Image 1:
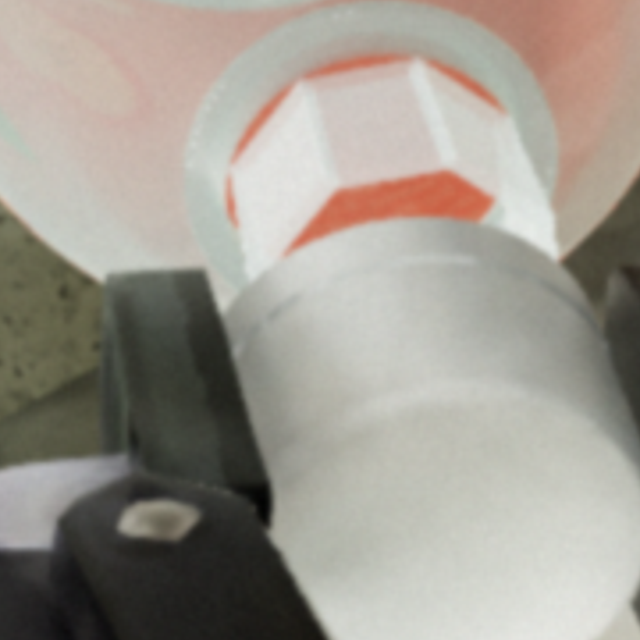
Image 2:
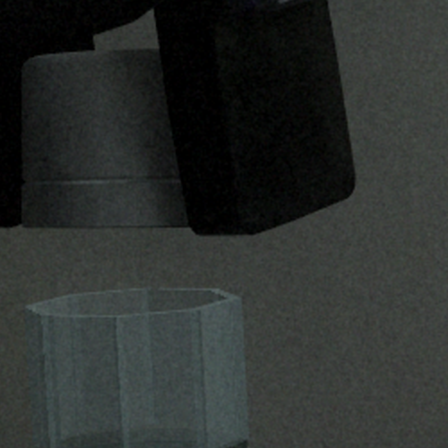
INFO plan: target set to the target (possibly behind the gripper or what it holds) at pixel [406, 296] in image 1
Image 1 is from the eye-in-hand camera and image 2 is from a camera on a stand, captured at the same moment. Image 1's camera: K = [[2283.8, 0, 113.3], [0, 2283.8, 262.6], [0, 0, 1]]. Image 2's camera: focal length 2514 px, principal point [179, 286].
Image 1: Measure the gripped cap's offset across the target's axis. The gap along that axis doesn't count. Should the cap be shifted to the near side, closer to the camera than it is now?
Yes

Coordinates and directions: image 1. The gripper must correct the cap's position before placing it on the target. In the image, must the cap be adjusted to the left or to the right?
To the right

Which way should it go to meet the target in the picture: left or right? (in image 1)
Right

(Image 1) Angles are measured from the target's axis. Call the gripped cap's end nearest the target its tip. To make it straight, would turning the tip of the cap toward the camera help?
No

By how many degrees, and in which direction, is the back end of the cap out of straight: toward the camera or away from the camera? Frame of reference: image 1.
6°, away from the camera
